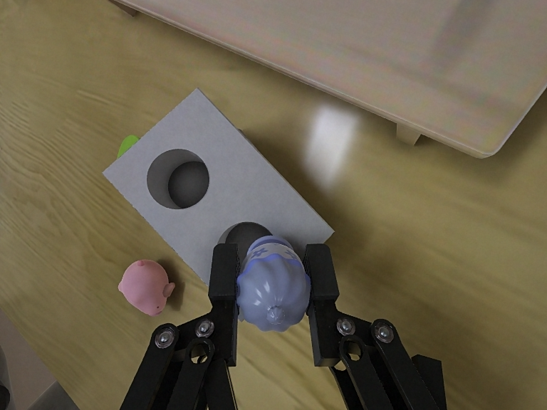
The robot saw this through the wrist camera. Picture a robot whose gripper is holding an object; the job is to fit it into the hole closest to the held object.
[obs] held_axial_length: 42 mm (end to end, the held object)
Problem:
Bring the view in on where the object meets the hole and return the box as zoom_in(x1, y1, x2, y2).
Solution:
zoom_in(190, 170, 400, 380)
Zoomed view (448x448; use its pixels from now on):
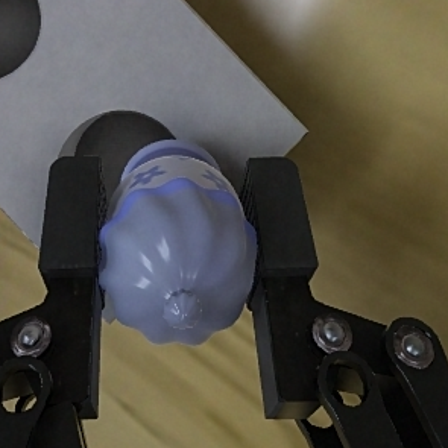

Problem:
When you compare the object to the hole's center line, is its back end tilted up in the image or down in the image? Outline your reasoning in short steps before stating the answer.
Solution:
Leading end at [171, 188]
30 mm back along its center line: [178, 268]
If it were straight, that would be at [176, 220]
The difference has a component of 49.4 px down in the image
At about 7.17 px/mm, that's 49.4 / 7.17 = 6.9 mm
Its back end leans asin(6.9 / 30) = 13° that way, so its leading end points up in the image
=> Down

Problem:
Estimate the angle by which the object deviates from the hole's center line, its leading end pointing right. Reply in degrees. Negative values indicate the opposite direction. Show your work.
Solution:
Leading end at [171, 188]
30 mm back along its center line: [178, 268]
If it were straight, that would be at [176, 220]
The difference has a component of 3.1 px right
At about 7.08 px/mm, that's 3.1 / 7.08 = 0.4 mm
Its back end leans asin(0.4 / 30) = 1° that way, so its leading end points left
=> -1

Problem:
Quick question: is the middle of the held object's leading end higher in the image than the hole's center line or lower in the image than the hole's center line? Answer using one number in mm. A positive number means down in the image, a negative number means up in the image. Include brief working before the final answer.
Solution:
Leading end at [171, 188], hole at [121, 176]
Gap along the axis ≈ 4.8 mm
Pushed straight in, it lands at [171, 184]
Its miss has a component of 8.5 px down in the image
Scale that way ≈ 5.01 px/mm
Offset = 8.5 / 5.01 = 1.7 mm
=> 1.7

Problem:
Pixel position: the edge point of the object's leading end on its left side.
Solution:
[120, 188]

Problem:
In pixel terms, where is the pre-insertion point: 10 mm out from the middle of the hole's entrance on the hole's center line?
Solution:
[118, 183]

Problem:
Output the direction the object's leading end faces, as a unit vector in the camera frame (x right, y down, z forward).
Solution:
[-0.04, -0.18, 0.98]
